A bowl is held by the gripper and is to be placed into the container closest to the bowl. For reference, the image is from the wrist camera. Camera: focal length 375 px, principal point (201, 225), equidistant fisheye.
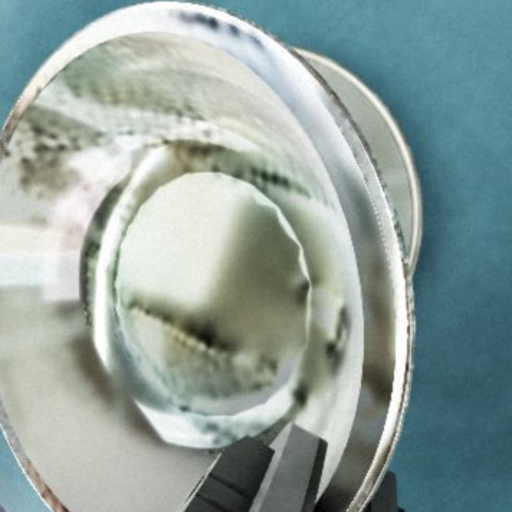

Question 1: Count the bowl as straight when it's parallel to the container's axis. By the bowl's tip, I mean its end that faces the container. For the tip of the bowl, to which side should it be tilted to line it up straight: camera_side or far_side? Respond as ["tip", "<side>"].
["tip", "far_side"]
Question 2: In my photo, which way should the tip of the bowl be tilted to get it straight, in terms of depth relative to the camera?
Away from the camera
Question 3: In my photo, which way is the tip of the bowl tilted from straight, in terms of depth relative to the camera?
Toward the camera
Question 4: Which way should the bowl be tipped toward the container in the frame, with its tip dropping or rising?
rising
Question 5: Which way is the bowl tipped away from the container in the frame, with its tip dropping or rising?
dropping
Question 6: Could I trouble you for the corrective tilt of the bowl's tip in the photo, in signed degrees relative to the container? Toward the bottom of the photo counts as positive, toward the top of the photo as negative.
-8°
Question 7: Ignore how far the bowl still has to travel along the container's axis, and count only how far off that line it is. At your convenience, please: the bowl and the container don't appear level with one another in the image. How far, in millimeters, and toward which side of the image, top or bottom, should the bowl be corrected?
Toward the top, 22.7 mm
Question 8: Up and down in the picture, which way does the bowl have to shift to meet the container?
Up
